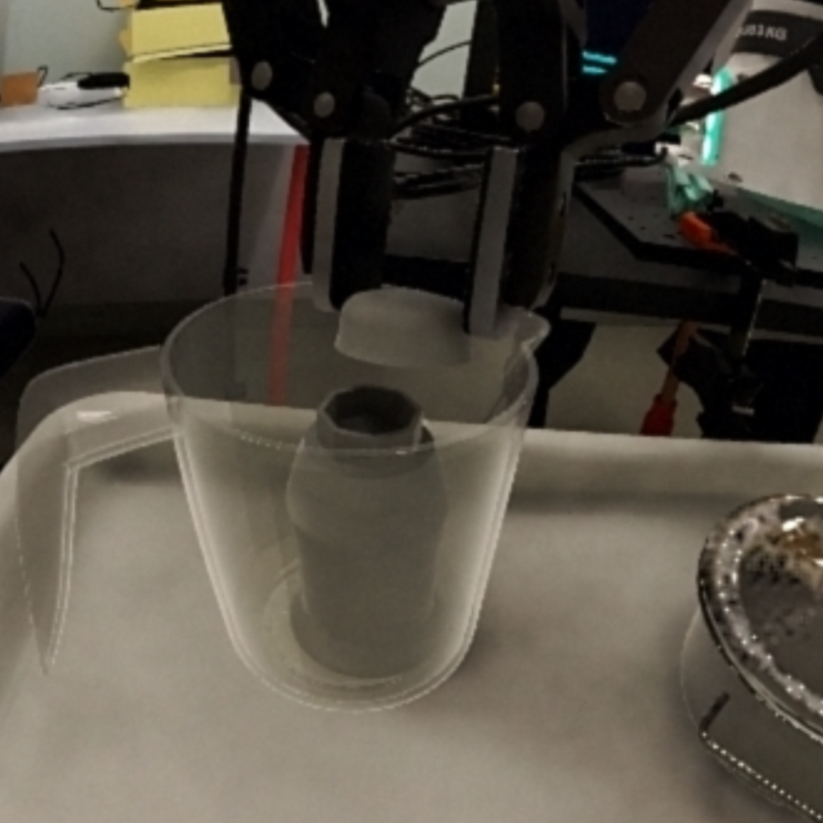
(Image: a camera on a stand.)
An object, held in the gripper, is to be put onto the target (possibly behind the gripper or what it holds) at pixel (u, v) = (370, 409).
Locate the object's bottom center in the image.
(404, 348)
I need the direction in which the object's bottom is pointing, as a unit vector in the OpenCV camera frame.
[-0.15, 0.95, 0.26]
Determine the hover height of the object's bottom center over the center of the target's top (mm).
15 mm
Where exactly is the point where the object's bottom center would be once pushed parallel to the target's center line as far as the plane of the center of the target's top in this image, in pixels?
(399, 408)
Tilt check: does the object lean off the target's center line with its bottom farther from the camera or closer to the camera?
closer
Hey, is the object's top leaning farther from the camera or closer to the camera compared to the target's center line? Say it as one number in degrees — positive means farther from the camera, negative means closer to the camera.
11
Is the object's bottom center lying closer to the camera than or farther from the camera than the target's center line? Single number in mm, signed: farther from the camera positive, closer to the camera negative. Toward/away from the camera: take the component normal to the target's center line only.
2
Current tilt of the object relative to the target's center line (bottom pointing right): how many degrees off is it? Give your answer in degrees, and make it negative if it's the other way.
-1
